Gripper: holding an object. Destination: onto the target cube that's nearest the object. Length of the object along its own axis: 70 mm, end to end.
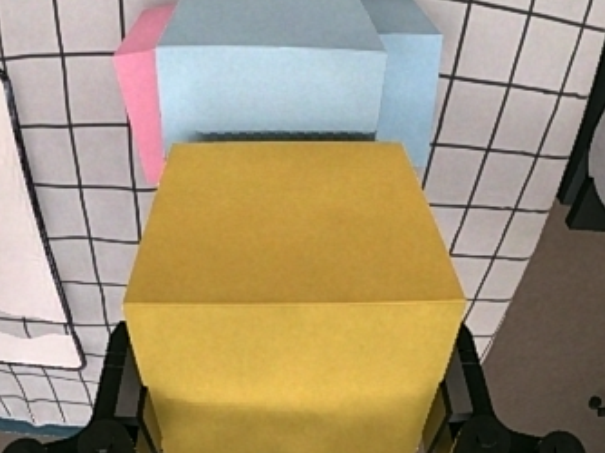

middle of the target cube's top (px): (268, 148)
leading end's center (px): (286, 235)
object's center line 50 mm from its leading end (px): (290, 347)
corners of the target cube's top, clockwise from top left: (153, 46), (391, 52), (361, 233), (170, 230)
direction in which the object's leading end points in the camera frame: [-0.01, -0.60, 0.80]
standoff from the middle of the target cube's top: 14.0 mm
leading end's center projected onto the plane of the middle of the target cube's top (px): (285, 209)
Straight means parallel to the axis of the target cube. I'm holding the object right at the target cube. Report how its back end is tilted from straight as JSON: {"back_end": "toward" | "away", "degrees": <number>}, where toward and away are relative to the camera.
{"back_end": "toward", "degrees": 4}
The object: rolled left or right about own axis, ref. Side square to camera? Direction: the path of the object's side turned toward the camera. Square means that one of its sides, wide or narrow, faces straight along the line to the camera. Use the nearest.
right
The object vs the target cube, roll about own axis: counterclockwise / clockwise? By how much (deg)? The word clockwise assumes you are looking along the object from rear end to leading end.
counterclockwise, 2 degrees
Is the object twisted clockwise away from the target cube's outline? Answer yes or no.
No
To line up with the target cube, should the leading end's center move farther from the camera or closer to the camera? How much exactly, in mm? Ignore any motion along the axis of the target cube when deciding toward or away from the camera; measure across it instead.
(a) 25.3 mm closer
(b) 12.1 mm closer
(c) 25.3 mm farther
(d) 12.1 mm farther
a
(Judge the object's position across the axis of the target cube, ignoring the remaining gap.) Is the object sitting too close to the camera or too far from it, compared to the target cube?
Too far
